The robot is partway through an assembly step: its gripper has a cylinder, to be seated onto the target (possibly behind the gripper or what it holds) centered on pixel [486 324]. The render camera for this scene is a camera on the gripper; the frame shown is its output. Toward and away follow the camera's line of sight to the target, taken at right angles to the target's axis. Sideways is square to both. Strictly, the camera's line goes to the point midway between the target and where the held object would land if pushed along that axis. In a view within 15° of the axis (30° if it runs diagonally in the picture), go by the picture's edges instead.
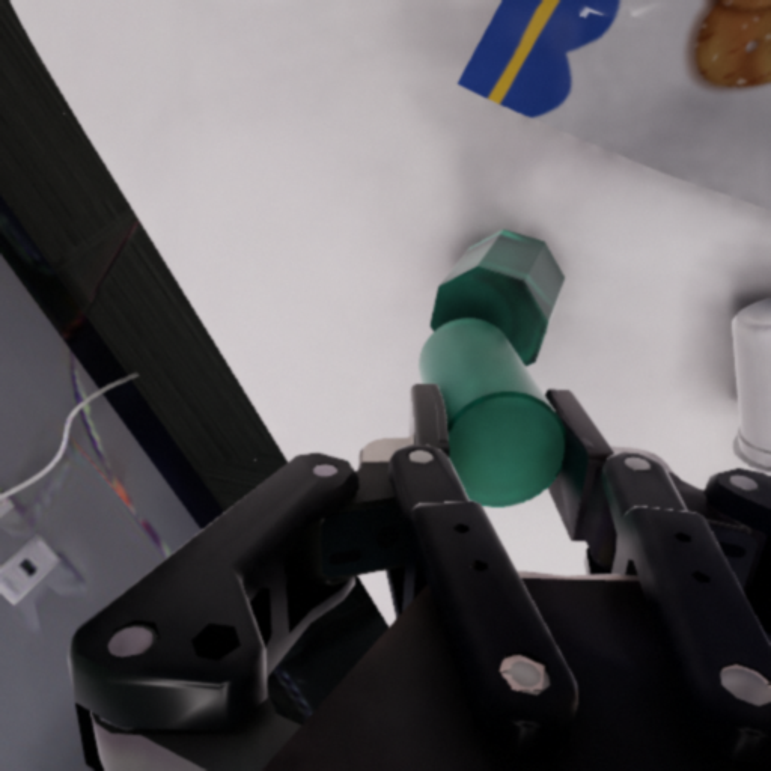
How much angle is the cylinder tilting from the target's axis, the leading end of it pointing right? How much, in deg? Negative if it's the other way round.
-16
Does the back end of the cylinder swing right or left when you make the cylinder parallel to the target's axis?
left
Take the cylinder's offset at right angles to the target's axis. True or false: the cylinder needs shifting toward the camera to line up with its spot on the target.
True
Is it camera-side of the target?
No.
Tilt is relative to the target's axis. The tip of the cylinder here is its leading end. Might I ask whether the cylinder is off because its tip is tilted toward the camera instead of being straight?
No
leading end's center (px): (465, 363)
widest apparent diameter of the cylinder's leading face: 95 px
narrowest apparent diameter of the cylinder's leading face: 88 px
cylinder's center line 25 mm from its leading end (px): (478, 390)
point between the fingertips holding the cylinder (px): (487, 418)
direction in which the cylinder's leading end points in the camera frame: [-0.03, -0.34, 0.94]
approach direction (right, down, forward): [0.37, -0.49, 0.79]
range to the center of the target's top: 22.1 cm
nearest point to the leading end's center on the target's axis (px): (472, 349)
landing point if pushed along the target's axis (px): (480, 337)
